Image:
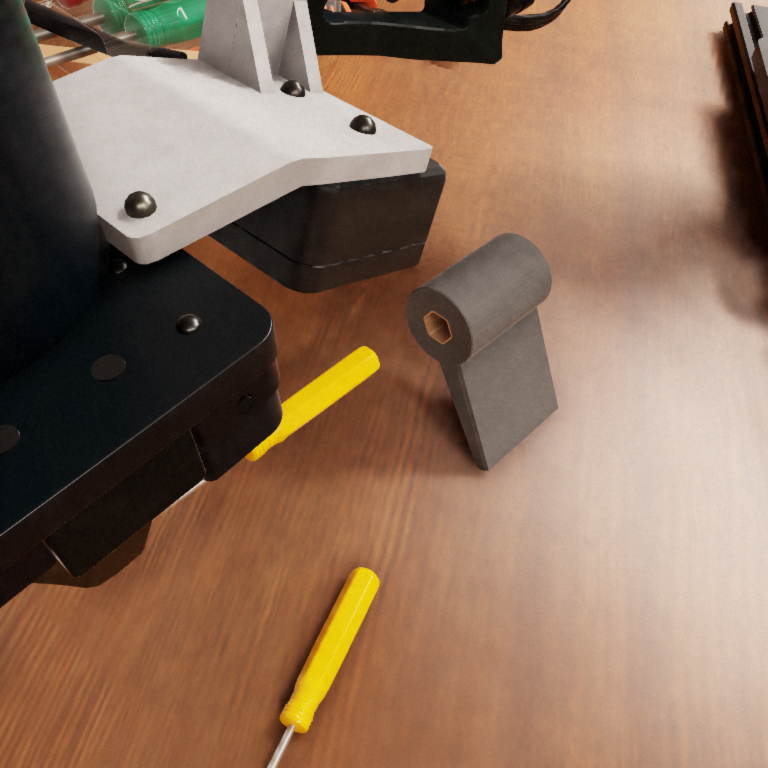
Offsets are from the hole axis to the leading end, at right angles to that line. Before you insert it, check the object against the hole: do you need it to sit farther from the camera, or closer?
Closer
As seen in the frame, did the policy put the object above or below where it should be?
Above
